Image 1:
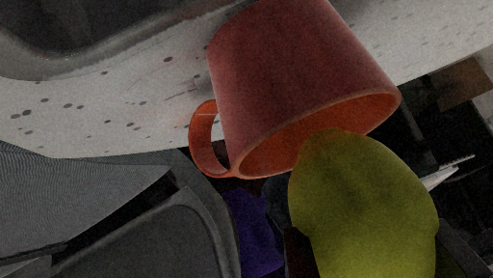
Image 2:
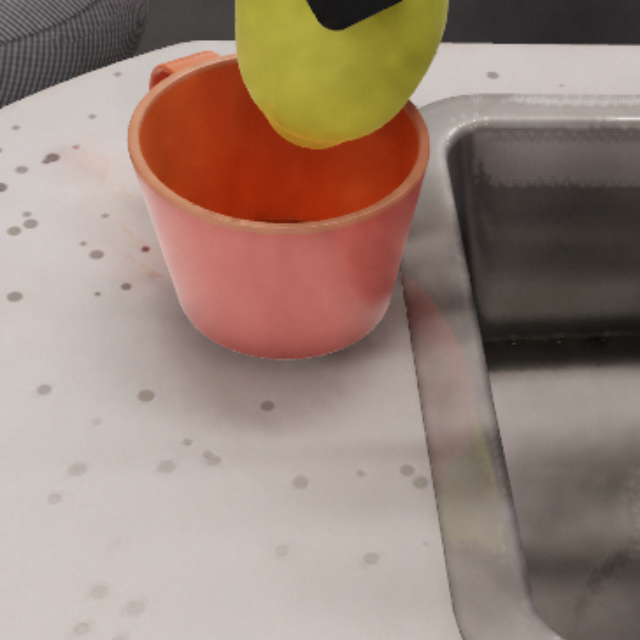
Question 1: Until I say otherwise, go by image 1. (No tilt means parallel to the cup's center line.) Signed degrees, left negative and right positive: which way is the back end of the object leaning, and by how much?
+2°
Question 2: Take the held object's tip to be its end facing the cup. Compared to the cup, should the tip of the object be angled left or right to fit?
Right.
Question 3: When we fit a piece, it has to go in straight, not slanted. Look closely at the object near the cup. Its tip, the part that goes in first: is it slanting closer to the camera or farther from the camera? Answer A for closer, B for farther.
B
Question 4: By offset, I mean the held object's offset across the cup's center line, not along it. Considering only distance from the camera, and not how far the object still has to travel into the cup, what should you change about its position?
Move it farther from the camera
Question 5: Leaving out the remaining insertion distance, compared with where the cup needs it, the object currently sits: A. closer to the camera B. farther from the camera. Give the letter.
A
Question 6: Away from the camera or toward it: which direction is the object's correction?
Away from the camera.
